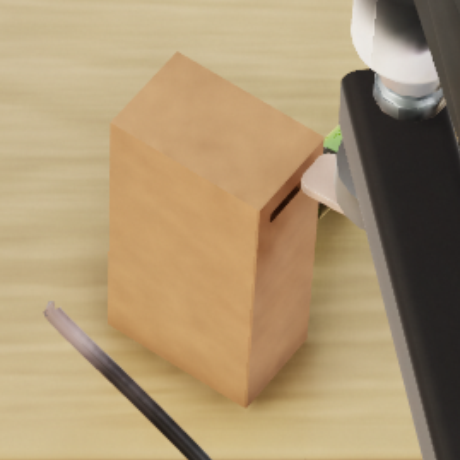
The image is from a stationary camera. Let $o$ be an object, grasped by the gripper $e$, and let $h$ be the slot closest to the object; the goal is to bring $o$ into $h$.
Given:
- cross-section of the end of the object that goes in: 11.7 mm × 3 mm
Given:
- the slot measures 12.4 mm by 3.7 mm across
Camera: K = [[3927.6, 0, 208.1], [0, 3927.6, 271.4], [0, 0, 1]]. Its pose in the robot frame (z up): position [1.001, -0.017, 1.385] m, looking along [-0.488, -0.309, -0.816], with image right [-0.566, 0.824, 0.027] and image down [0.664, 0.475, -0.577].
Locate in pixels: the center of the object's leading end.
(310, 168)
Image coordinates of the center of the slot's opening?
(286, 201)
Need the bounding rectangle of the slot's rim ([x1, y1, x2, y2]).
[269, 180, 302, 222]
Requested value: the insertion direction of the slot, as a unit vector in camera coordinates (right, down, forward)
[-0.81, -0.49, 0.32]
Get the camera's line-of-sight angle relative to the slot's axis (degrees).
72
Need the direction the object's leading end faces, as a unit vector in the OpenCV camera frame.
[-0.81, -0.49, 0.32]
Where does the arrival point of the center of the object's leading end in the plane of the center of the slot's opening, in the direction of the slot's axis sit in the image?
(306, 166)
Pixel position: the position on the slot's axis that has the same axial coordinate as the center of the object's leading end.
(289, 203)
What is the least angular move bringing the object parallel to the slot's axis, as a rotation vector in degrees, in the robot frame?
[0, 0, 0]
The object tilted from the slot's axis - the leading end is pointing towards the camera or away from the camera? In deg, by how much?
0 degrees
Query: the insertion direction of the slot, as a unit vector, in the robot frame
[-0.02, -1.00, 0.00]
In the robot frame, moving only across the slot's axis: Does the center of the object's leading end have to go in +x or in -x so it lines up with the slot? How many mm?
8 mm +x
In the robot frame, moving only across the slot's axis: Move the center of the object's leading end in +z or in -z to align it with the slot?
-z
